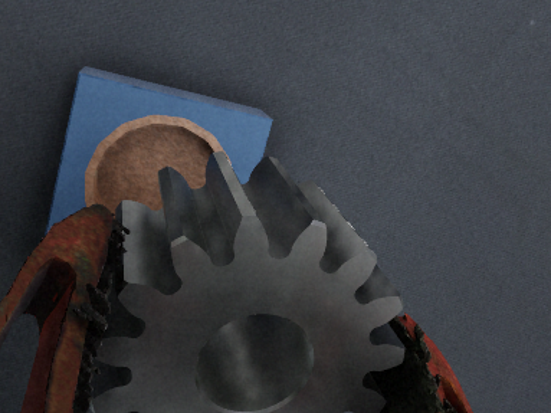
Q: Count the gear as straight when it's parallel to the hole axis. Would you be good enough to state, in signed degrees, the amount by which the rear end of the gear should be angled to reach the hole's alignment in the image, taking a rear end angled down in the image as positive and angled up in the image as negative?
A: -6°

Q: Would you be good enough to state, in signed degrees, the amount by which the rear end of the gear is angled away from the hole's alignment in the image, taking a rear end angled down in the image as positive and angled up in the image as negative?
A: +6°

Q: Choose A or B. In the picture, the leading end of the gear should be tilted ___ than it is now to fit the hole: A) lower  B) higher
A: A

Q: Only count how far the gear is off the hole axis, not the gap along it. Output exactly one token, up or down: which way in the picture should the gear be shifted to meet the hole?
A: down

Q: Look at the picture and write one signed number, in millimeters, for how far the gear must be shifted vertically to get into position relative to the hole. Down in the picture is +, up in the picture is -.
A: +14 mm

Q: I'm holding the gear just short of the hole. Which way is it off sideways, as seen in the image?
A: Right.

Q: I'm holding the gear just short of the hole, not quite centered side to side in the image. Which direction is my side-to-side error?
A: Rightward.

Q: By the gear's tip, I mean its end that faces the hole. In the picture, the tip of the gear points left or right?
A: left

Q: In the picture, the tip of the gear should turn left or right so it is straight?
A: right
